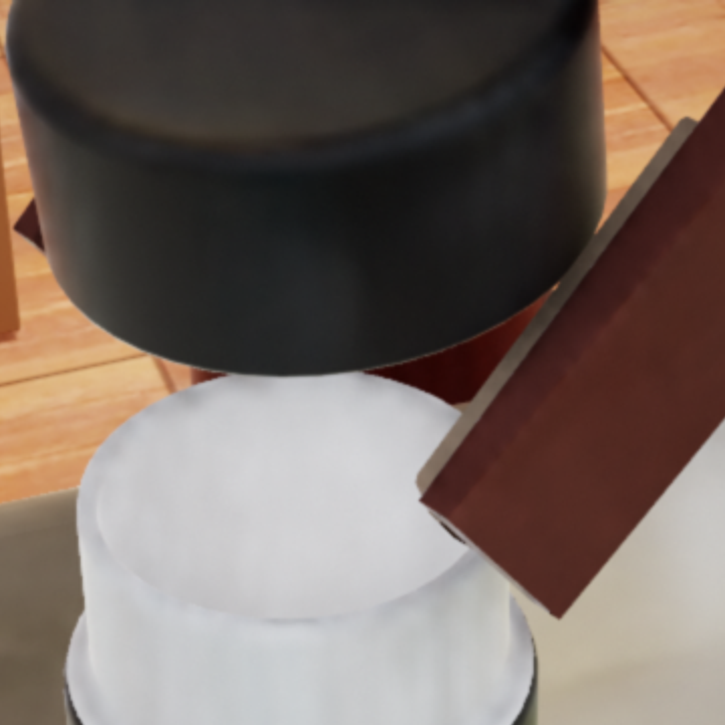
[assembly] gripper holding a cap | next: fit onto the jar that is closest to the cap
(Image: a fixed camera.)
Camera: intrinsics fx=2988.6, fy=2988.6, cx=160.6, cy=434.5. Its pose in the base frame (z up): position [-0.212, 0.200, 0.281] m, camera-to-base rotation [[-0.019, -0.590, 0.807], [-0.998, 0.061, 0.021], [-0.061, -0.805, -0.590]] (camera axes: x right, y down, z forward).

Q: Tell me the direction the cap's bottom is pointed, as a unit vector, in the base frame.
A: [0.06, -0.08, -1.00]
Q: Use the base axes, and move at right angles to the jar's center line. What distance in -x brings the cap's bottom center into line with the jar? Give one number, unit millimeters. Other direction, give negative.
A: -3.2
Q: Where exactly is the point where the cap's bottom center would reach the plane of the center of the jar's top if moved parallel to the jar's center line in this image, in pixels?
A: (333, 506)
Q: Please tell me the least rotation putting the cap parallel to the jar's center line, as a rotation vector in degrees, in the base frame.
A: [4, 3, 0]
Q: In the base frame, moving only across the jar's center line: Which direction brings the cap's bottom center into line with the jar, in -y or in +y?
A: +y
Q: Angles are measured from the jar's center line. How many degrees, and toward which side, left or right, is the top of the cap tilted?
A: 4 degrees, left
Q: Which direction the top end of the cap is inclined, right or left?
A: It is inclined to the left.
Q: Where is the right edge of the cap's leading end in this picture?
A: (606, 171)
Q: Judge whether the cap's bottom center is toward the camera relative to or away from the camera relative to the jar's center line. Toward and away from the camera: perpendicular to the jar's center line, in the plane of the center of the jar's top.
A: toward
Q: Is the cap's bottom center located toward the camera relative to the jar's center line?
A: yes
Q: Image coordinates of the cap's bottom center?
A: (322, 201)
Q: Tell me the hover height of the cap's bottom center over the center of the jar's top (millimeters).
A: 34.3
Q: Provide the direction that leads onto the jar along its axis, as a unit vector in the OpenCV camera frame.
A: [0.06, 0.81, 0.59]
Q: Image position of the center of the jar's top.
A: (292, 488)
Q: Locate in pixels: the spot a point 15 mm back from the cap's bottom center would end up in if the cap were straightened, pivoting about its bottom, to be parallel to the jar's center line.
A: (317, 52)
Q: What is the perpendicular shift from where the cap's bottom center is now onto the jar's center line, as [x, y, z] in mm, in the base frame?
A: [3.2, 3.8, 0.0]
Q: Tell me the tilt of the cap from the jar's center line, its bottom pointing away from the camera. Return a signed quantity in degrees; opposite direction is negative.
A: 4
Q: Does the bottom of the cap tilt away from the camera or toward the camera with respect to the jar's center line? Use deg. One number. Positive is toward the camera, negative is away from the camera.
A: -4
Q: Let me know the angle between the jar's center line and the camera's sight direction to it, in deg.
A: 53
